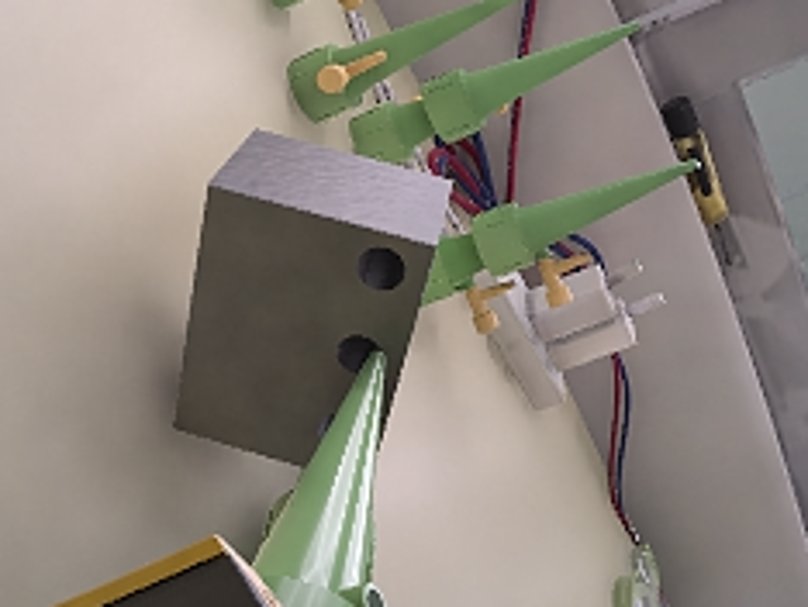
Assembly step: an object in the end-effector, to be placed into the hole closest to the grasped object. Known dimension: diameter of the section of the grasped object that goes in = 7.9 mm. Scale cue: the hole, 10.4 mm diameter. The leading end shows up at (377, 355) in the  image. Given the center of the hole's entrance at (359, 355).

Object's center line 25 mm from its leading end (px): (357, 421)
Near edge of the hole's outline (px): (365, 336)
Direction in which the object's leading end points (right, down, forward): [0.20, -0.40, 0.89]
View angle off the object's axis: 33°
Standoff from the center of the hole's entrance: 1 mm
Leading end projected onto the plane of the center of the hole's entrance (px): (378, 352)
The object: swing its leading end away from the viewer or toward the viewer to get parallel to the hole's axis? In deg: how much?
0°
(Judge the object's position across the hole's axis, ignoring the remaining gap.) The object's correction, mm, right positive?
-4 mm
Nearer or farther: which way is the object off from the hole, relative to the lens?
Nearer
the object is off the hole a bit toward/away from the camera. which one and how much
toward, 2 mm
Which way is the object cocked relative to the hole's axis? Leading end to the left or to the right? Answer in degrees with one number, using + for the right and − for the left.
0
